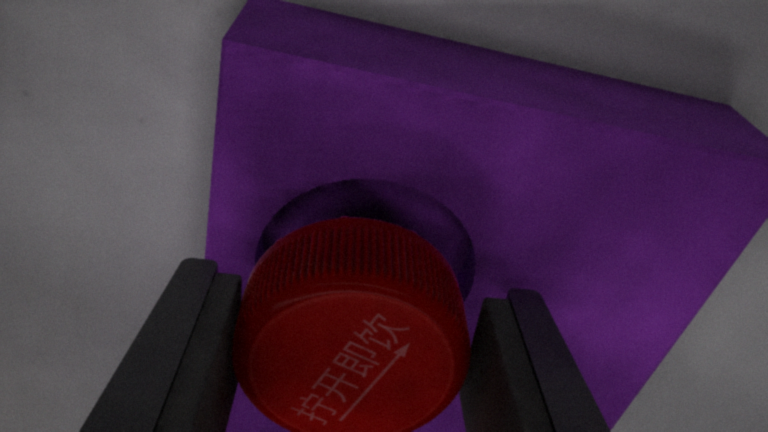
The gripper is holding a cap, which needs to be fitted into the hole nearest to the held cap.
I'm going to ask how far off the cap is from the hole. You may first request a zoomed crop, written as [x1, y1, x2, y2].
[110, 10, 510, 410]
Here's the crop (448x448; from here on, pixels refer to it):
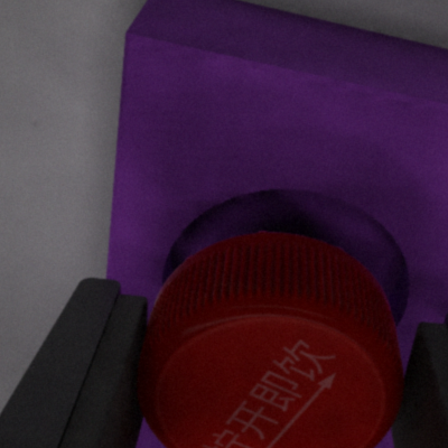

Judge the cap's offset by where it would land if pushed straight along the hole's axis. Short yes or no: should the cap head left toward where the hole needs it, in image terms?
No

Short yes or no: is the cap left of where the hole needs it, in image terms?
Yes

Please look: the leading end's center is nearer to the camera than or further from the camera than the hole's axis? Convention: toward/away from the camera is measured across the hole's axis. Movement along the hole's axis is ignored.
nearer

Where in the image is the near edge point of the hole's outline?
x=290, y=189

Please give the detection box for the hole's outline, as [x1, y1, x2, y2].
[162, 189, 409, 379]

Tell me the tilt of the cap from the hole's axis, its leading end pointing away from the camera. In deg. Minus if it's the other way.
3.2

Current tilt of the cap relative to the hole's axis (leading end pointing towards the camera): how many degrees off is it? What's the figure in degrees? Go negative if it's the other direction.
-3.2

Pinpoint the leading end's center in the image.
x=272, y=331

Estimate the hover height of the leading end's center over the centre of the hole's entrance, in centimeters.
1.23

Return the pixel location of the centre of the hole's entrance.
x=286, y=294

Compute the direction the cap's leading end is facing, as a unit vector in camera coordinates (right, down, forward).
[-0.02, -0.52, 0.85]

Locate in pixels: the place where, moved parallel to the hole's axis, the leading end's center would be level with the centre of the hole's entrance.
x=275, y=270

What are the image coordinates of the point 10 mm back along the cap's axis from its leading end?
x=271, y=389

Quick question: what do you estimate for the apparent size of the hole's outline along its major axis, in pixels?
247

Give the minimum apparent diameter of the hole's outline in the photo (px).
189
